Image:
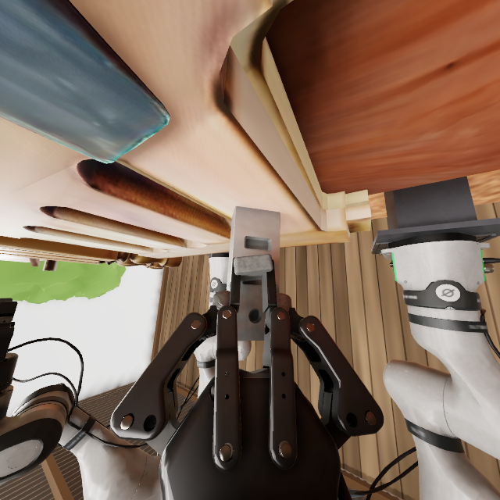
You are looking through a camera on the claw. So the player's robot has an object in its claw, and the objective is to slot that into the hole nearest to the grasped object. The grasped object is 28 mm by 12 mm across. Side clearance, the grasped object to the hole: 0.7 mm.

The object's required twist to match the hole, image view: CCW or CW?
CW
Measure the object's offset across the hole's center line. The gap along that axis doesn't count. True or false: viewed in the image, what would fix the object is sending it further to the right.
True
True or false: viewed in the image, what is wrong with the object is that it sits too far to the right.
False
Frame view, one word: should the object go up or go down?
down
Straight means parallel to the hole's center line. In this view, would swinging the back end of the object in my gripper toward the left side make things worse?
Yes
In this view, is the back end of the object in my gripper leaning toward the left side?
Yes
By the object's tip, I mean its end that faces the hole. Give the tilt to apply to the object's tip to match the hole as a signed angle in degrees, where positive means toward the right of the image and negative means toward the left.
-7°
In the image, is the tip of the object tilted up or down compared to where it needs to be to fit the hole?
down
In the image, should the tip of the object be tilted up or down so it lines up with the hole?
up
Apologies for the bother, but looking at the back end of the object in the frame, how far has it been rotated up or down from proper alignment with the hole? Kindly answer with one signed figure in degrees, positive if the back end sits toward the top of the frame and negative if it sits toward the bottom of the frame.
+8°
